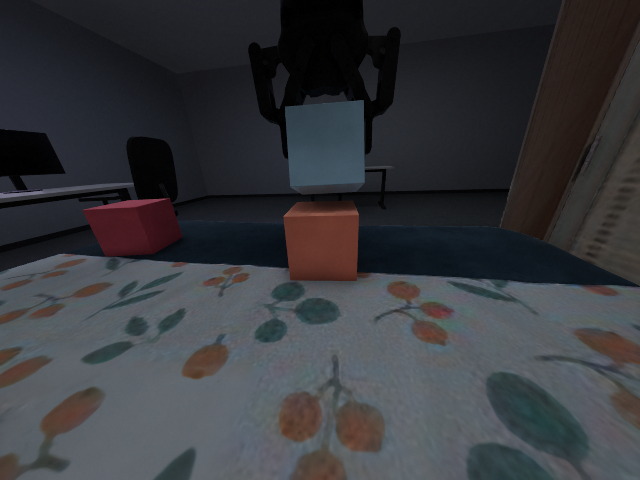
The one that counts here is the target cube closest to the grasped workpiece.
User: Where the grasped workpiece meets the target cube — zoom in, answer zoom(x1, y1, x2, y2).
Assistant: zoom(230, 70, 390, 230)
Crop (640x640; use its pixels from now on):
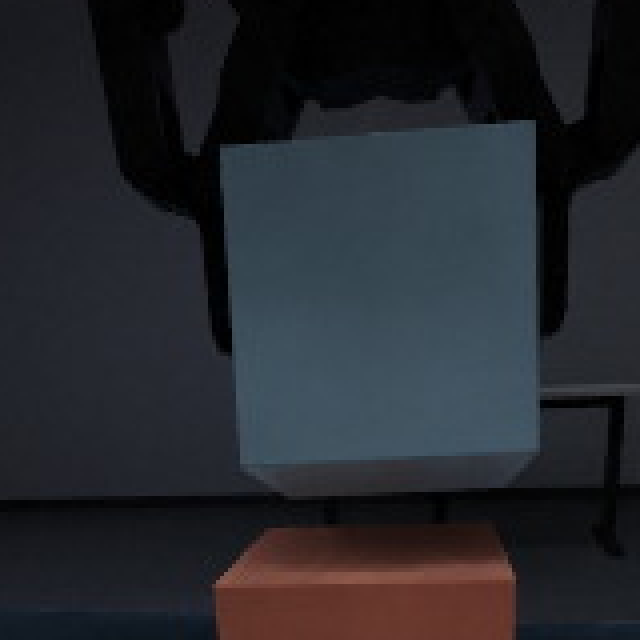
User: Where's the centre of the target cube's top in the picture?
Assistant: (371, 548)
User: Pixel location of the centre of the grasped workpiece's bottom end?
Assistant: (392, 479)
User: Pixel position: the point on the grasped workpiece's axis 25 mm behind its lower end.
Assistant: (388, 385)
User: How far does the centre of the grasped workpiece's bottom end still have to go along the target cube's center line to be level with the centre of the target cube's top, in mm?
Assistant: 16.2 mm
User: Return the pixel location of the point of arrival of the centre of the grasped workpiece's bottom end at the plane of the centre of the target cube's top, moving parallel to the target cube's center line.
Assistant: (393, 538)
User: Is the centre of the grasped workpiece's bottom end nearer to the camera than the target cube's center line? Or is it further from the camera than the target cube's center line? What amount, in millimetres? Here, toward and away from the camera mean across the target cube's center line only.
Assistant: Unclear from this view: somewhere between 2.0 mm further and 23.0 mm further. A closer look or another angle would help.
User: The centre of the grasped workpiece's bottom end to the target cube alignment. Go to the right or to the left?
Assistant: Left
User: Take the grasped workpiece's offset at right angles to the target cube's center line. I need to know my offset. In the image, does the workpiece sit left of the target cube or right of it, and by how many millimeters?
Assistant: Right of it, 6.3 mm
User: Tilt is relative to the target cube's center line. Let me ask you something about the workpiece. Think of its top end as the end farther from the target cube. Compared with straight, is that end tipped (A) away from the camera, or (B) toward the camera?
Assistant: A
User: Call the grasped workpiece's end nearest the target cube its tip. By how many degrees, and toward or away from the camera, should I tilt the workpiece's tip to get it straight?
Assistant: 14 degrees, away from the camera.
